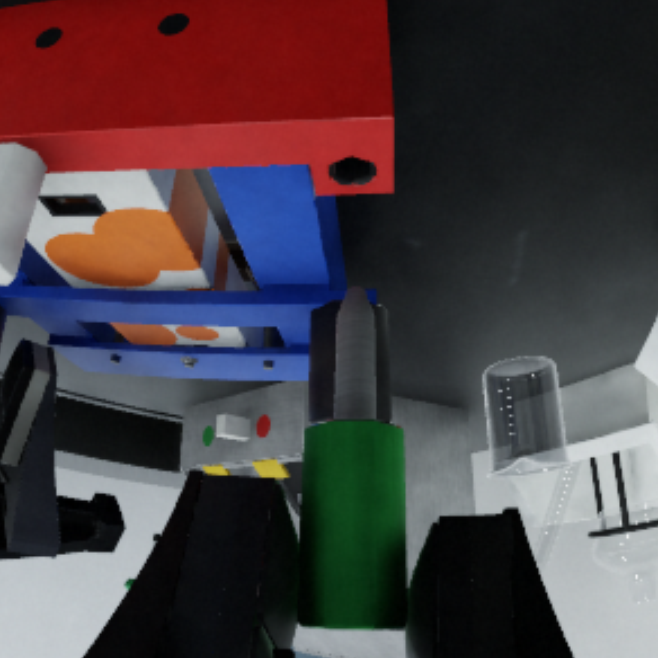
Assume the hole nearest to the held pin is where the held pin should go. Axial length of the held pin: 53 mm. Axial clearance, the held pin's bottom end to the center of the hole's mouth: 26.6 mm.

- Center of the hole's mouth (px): (352,172)
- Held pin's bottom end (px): (356,289)
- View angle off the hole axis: 55°
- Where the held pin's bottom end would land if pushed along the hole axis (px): (354,158)

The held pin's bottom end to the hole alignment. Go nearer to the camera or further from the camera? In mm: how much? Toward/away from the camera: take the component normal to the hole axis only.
Further, 4.6 mm

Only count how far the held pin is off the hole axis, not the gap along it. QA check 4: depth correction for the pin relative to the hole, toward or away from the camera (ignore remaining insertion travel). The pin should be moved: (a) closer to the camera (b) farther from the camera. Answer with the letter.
b

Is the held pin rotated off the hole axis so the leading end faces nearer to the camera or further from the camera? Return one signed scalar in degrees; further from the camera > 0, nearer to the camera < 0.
6

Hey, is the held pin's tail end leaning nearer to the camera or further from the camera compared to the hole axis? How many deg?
Nearer, 6°

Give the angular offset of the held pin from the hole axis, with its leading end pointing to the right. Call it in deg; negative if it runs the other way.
1
